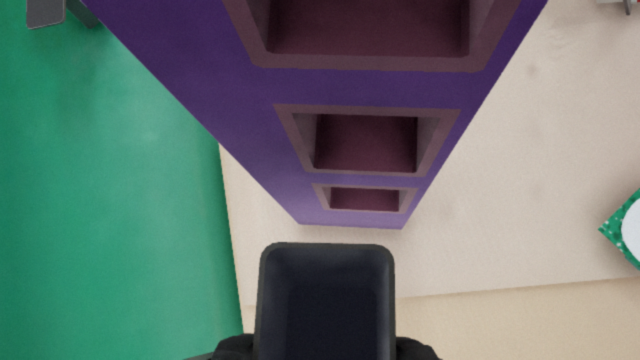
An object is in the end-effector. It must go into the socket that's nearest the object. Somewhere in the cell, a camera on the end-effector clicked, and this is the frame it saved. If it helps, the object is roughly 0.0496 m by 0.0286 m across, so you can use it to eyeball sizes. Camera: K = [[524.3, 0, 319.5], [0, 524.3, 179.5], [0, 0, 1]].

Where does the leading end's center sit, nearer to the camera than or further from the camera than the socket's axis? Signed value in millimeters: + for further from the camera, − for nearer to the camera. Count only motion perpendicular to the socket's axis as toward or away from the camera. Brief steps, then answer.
Leading end at (330, 266), socket at (364, 148)
Gap along the axis ≈ 29.8 mm
Pushed straight in, it lands at (336, 154)
Its miss has a component of 7.9 px further from the camera
Scale that way ≈ 0.98 px/mm
Offset = 7.9 / 0.98 = 8.1 mm
Answer: +8.1
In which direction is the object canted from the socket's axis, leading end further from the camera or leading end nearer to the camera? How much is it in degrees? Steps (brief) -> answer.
If it were straight, the object would be seen about 88° from end-on
It's seen about 78° from end-on
Its rear end leans 88 - 78 = 10° nearer to the camera, so its leading end points further from the camera
Answer: 10° further
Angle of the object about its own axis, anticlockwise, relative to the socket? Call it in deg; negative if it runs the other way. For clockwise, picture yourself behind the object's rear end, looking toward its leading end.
-1
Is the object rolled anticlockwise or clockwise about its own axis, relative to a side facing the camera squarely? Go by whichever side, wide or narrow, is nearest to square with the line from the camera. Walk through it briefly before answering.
Across its leading end, its midline runs from (279, 265) to (382, 267)
Square to the camera, that would run from (278, 265) to (382, 268)
So it's rolled about 2° anticlockwise
Answer: Anticlockwise
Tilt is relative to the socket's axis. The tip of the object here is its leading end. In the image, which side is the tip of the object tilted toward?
Left
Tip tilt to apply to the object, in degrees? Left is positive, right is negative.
-2°
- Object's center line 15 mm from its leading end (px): (328, 326)
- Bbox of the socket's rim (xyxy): [291, 112, 441, 173]
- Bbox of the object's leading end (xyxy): [265, 241, 389, 284]
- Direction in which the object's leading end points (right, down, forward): [0.03, -0.93, 0.36]
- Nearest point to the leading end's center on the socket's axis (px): (359, 267)
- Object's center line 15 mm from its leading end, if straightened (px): (327, 326)
